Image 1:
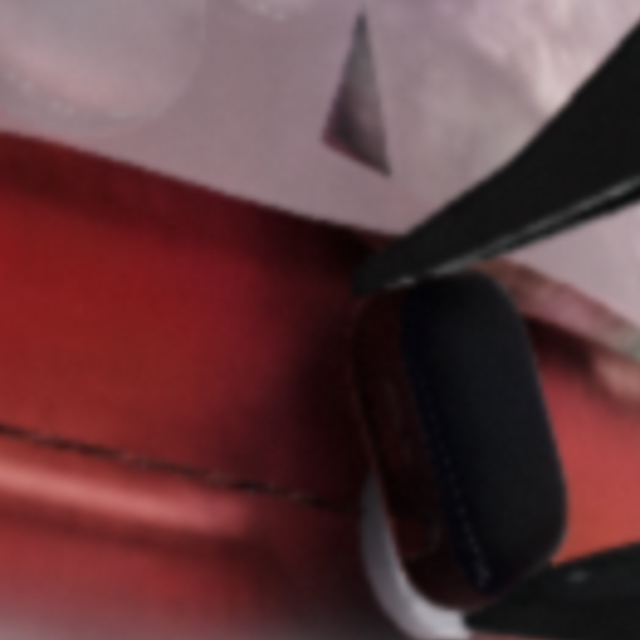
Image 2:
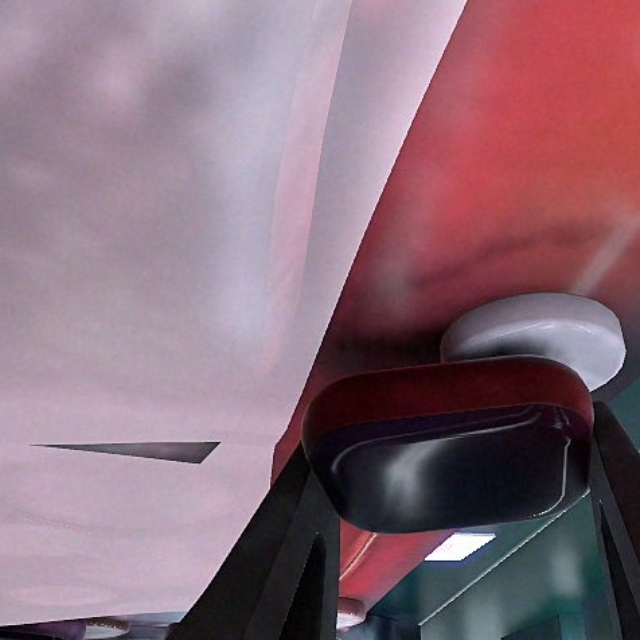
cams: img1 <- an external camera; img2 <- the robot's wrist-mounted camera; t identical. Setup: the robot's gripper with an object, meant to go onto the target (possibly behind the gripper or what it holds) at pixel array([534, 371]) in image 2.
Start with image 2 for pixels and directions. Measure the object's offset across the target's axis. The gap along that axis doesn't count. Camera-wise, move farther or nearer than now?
Nearer
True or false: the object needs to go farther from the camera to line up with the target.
False
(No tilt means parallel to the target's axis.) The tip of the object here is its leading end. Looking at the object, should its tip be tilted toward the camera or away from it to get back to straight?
toward
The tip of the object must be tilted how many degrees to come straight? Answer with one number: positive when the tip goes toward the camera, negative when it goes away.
+7°
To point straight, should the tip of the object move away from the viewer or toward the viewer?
toward
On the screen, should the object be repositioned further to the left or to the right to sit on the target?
It should be repositioned further to the right.
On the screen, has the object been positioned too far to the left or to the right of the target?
It has been positioned too far to the left.
